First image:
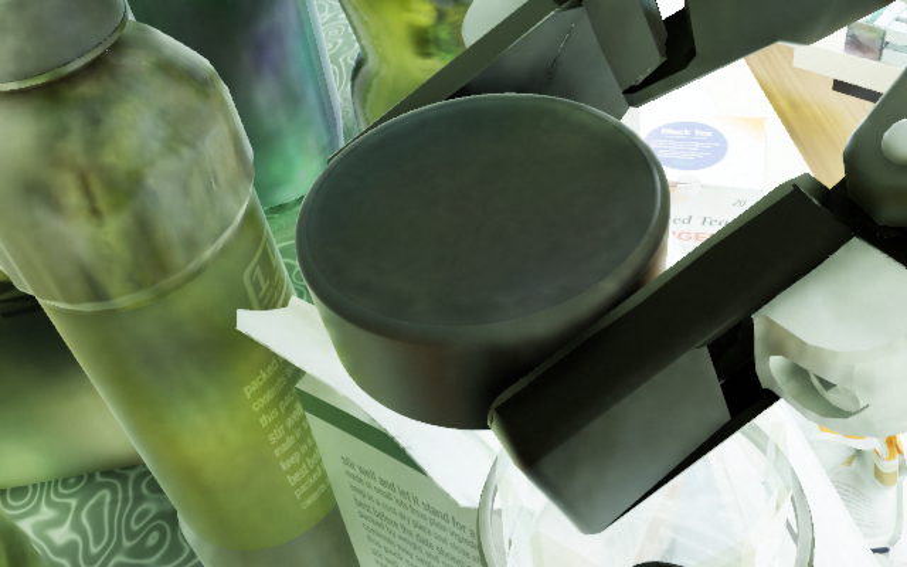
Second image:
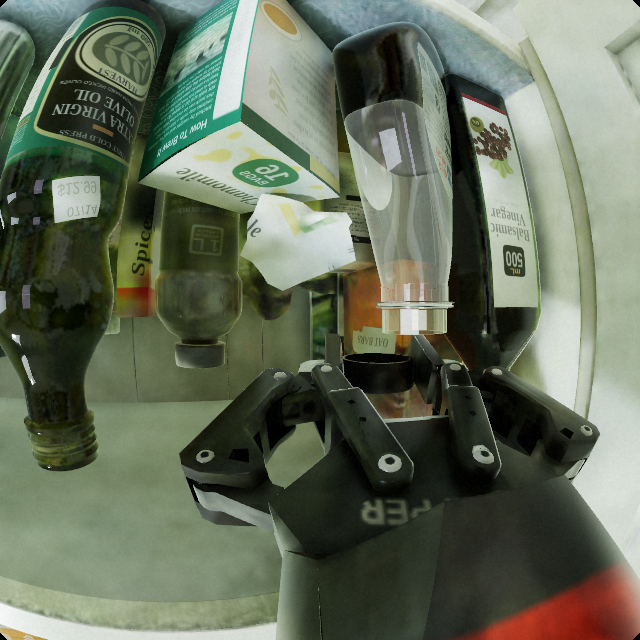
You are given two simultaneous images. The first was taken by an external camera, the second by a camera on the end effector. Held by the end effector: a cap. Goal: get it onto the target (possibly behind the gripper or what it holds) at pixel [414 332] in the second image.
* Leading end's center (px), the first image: (494, 298)
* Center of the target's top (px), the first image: (639, 447)
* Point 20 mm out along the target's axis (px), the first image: (637, 331)
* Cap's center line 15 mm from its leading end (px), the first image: (477, 200)
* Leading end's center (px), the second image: (377, 357)
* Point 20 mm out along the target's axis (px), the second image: (413, 371)
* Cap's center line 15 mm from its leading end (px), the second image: (376, 384)
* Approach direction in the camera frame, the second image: [-0.01, -1.00, -0.02]
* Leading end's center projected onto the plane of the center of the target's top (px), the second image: (377, 332)
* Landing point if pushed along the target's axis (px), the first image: (506, 371)
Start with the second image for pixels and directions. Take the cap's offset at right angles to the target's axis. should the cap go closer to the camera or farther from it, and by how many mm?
closer to the camera, 2.8 mm
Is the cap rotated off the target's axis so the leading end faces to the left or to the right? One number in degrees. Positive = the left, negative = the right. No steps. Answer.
0
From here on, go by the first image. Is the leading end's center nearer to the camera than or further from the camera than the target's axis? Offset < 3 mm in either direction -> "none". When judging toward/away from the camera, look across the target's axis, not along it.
Further
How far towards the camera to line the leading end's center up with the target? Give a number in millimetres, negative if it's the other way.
12.9
